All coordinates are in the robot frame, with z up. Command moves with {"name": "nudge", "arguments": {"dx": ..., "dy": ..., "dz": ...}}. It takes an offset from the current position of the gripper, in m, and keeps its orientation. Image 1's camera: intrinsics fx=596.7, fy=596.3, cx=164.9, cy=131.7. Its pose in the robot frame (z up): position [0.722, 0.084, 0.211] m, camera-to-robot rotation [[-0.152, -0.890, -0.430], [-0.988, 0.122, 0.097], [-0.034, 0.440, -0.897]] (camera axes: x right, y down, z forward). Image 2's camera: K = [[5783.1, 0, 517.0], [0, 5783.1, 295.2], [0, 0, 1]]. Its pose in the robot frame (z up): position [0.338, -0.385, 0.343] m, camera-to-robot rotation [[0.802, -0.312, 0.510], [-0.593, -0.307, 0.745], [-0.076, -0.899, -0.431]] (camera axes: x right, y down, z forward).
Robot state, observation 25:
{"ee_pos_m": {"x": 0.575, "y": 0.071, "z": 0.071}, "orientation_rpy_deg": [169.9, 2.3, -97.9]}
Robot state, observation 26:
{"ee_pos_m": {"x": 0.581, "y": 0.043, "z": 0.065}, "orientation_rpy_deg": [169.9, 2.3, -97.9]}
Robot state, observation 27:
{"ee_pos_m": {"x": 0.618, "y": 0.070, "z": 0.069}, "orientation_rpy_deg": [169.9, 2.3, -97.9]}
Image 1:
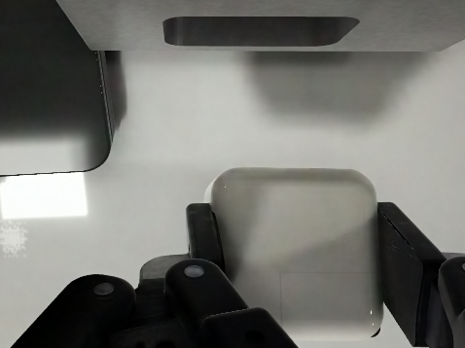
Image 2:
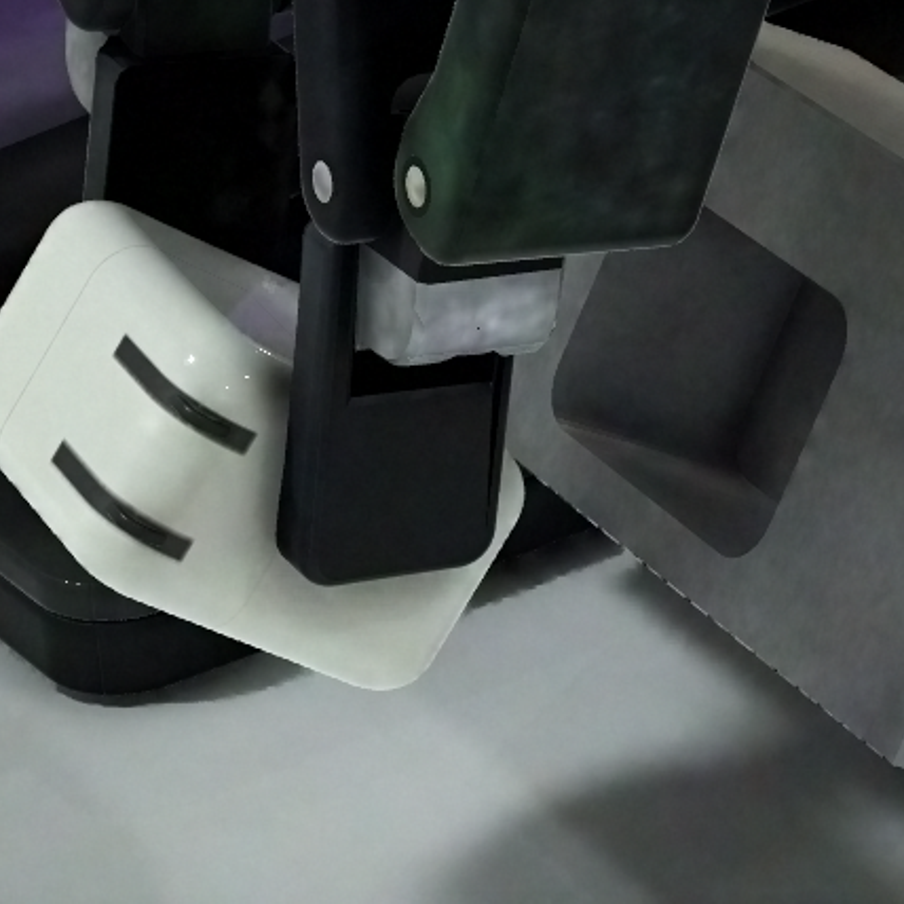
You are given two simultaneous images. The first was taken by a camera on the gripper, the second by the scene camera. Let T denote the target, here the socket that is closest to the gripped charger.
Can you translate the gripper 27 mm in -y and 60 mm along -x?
{"name": "nudge", "arguments": {"dx": -0.060, "dy": -0.027, "dz": 0.000}}

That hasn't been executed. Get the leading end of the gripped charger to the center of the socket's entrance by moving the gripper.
{"name": "nudge", "arguments": {"dx": 0.043, "dy": 0.005, "dz": 0.001}}

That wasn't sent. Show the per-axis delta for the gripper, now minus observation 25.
{"x": 0.043, "y": -0.001, "z": -0.002}

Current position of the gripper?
{"x": 0.618, "y": 0.070, "z": 0.069}
